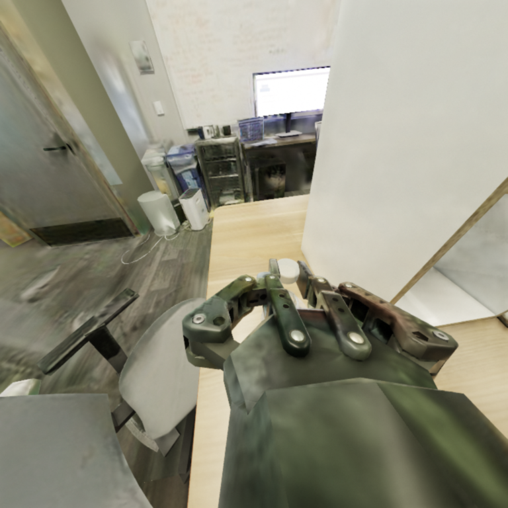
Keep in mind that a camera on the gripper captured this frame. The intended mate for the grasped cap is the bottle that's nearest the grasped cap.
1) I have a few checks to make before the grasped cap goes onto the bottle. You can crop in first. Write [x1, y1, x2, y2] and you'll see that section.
[220, 250, 320, 350]
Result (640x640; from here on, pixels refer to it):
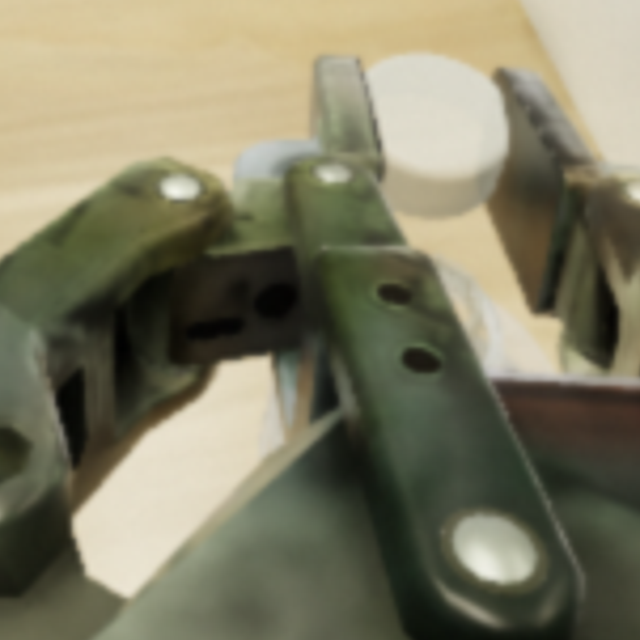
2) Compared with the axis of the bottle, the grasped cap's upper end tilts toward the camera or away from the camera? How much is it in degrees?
toward, 0.1°
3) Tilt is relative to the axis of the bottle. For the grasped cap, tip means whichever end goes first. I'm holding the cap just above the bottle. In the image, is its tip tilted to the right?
No
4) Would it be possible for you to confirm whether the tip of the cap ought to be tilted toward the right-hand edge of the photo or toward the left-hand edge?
It ought to be tilted toward the right-hand edge.
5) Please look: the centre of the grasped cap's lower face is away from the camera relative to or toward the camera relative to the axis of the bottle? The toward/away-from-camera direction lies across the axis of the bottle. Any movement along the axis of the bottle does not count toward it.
away
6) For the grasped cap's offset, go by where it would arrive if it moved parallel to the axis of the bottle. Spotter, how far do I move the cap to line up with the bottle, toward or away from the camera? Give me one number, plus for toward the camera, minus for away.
+3 mm
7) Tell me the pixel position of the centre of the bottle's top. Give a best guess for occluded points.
[428, 296]
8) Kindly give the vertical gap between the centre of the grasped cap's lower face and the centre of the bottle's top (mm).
36 mm
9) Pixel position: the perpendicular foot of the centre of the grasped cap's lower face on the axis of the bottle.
[443, 172]
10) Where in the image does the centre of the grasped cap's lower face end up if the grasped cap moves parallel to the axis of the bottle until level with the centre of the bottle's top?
[408, 278]
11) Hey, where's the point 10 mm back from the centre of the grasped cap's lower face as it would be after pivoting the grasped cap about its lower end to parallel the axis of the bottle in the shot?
[424, 112]
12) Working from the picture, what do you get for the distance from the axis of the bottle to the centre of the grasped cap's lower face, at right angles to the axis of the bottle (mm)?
5 mm
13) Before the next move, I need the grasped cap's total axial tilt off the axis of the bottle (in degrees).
6.5°
